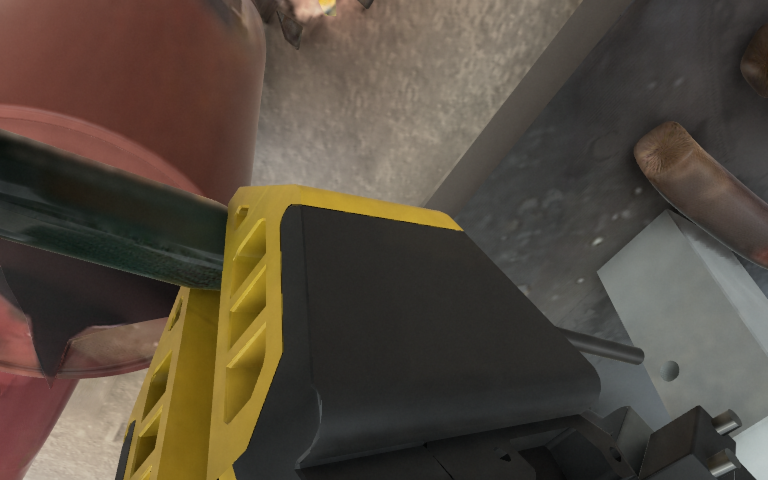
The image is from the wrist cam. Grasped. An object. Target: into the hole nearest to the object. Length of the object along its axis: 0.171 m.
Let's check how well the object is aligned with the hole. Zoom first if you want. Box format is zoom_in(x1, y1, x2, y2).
zoom_in(560, 250, 720, 410)
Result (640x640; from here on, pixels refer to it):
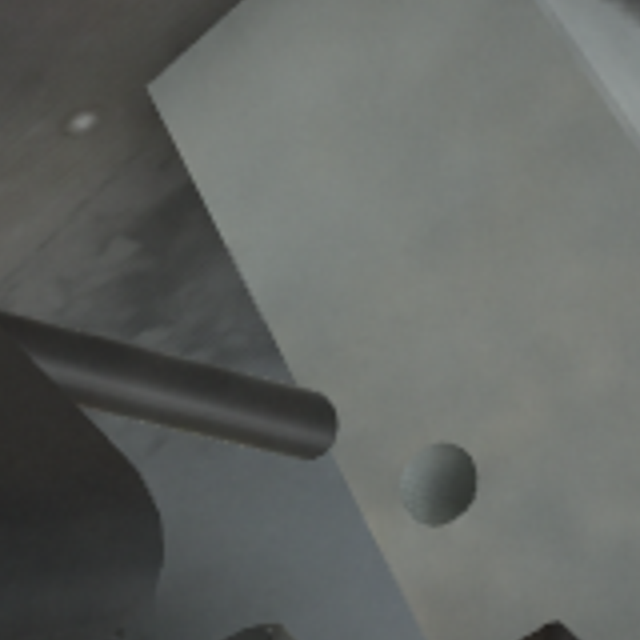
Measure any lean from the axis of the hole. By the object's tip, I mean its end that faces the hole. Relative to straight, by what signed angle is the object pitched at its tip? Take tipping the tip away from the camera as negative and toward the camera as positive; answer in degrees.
-2°
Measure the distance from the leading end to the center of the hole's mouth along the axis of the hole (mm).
11.5
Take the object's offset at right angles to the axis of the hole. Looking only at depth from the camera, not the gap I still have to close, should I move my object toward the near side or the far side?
Toward the near side.
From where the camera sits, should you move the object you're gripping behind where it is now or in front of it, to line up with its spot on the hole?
In front
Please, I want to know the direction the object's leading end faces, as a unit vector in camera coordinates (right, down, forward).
[0.84, 0.27, 0.46]
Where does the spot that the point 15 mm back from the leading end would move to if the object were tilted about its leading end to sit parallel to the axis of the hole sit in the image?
(165, 367)
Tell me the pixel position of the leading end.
(313, 427)
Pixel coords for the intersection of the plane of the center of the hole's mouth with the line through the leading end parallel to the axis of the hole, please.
(421, 471)
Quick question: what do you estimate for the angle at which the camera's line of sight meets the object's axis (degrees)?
39
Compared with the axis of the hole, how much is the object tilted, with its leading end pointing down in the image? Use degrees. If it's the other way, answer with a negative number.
-4
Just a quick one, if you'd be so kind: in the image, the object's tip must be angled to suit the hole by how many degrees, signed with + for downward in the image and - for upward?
+4°
